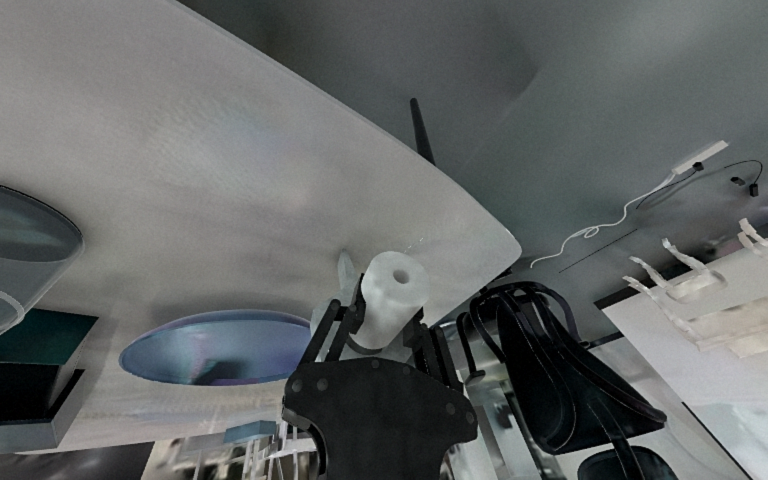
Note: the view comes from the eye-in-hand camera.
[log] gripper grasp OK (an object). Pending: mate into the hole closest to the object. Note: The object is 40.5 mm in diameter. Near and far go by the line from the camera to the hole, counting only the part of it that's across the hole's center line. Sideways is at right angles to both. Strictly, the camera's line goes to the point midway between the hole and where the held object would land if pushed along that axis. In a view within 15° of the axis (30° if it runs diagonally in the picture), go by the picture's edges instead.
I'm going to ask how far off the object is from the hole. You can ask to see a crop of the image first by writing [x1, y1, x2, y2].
[300, 230, 470, 400]
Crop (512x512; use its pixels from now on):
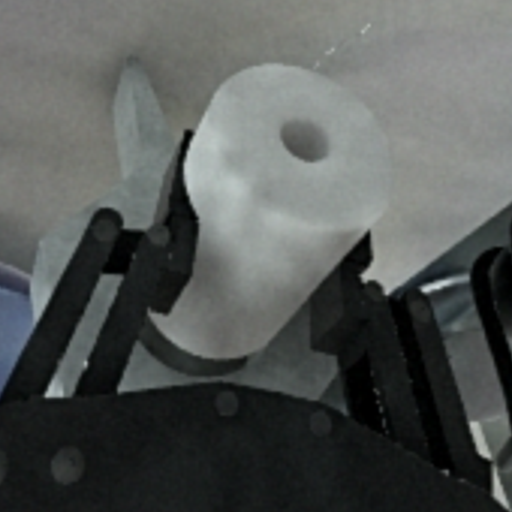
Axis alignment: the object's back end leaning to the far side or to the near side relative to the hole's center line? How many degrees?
far side, 1°
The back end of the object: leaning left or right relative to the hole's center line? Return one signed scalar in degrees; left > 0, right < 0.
-1
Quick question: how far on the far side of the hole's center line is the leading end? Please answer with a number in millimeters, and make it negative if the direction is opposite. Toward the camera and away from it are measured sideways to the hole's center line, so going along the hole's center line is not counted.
0
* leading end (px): (213, 279)
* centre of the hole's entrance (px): (202, 292)
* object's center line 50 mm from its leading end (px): (285, 169)
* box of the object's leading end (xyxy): [136, 208, 286, 361]
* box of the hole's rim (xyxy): [123, 220, 278, 377]
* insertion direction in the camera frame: [-0.31, 0.69, 0.65]
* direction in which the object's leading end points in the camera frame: [-0.34, 0.69, 0.64]
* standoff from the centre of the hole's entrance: 9 mm
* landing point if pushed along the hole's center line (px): (204, 294)
